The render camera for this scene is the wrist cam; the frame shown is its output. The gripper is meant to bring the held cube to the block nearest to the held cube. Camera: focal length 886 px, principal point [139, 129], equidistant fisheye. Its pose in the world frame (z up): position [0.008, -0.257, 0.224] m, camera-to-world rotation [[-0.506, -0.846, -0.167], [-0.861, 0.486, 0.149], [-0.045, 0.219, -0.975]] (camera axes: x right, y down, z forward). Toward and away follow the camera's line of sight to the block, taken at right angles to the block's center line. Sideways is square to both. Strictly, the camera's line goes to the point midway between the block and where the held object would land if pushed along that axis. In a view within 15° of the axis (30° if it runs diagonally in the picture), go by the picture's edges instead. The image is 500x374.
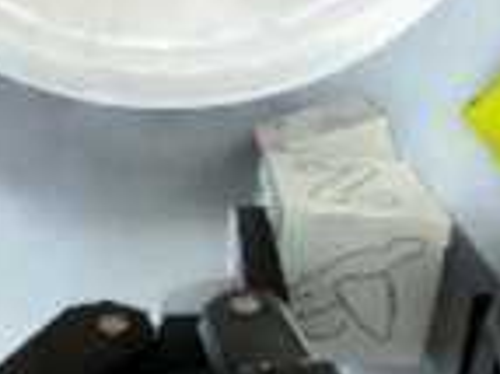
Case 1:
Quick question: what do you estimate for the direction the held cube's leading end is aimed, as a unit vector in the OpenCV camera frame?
[0.02, -0.30, 0.95]
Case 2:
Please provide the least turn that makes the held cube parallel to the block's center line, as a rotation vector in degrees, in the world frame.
[1, 5, 0]
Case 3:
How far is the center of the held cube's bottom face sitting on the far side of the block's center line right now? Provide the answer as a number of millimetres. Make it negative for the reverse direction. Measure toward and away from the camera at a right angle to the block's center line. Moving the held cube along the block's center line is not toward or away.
-4.3
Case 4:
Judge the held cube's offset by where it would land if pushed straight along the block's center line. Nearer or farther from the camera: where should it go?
farther
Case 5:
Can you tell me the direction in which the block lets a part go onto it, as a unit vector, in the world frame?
[0.00, 0.00, -1.00]
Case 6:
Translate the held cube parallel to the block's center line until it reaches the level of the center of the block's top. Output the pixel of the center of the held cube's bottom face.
[310, 190]
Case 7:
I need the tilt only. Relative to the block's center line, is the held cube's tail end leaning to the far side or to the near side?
Far side
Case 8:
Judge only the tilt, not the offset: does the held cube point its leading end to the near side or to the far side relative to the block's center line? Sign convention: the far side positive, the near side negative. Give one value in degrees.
-4.5
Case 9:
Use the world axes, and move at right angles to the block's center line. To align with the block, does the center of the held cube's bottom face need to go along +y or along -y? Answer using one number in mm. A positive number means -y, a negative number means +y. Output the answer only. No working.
6.0
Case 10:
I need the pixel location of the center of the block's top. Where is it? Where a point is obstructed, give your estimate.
[341, 193]
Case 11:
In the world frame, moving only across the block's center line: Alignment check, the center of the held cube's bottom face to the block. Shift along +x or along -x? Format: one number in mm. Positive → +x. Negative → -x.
-4.3
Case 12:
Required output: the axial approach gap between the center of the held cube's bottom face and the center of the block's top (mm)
24.7
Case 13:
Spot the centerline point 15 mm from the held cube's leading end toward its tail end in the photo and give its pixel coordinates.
[340, 257]
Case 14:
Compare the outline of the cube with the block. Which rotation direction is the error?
Clockwise
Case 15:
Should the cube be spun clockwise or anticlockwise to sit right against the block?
anticlockwise
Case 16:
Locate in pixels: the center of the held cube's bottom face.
[327, 225]
